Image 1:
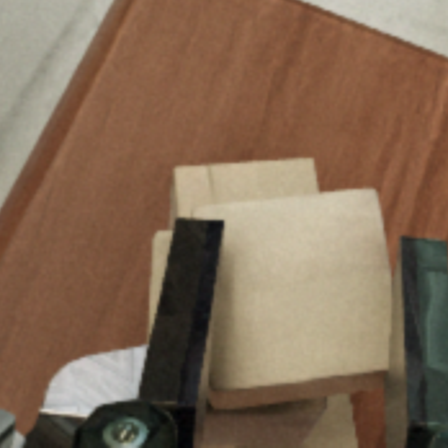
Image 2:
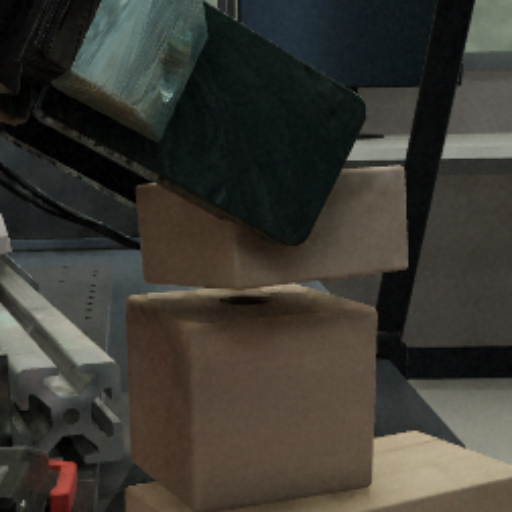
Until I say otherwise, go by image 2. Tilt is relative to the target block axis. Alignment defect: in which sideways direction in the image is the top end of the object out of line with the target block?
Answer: Left

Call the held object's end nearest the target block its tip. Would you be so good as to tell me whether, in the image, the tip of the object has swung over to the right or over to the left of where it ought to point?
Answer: It has swung 3° over to the right.

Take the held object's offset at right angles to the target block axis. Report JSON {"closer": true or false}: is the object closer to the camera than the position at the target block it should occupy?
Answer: {"closer": true}

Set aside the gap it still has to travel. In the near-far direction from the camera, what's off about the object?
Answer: It's too near the camera.

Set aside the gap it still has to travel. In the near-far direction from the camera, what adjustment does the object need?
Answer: Move it farther from the camera.

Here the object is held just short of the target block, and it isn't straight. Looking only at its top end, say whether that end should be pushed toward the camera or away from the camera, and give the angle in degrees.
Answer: Toward the camera, 4°

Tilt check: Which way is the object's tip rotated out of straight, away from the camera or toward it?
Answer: The tip is rotated 4° toward the camera.

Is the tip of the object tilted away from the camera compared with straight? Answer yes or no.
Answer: no

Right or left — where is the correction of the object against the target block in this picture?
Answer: Left

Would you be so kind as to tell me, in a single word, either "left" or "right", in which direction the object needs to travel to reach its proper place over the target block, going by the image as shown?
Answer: left
